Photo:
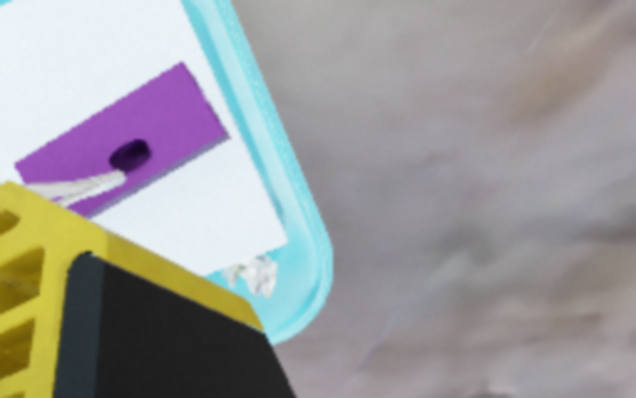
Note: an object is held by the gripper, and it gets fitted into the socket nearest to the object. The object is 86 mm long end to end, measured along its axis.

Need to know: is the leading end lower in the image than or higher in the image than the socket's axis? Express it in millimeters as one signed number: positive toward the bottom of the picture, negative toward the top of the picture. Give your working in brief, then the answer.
Leading end at (118,178), socket at (130,156)
Gap along the axis ≈ 26.2 mm
Pushed straight in, it lands at (136,176)
Its miss has a component of 20.2 px toward the bottom of the picture
Scale that way ≈ 4.43 px/mm
Offset = 20.2 / 4.43 = 4.6 mm
So: 4.6
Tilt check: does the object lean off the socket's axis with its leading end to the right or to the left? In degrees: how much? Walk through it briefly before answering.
Leading end at (118,178)
20 mm back along its center line: (67,194)
If it were straight, that would be at (100,180)
The difference has a component of 34.7 px to the left
At about 5.53 px/mm, that's 34.7 / 5.53 = 6.3 mm
Its rear end leans asin(6.3 / 20) = 18° that way, so its leading end points to the right
So: right, 18°
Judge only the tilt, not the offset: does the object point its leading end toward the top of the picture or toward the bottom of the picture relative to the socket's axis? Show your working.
Leading end at (118,178)
20 mm back along its center line: (67,194)
If it were straight, that would be at (100,180)
The difference has a component of 14.0 px toward the bottom of the picture
At about 5.63 px/mm, that's 14.0 / 5.63 = 2.5 mm
Its rear end leans asin(2.5 / 20) = 7° that way, so its leading end points toward the top of the picture
So: up
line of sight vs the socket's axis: 8°
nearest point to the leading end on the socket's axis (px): (111,155)
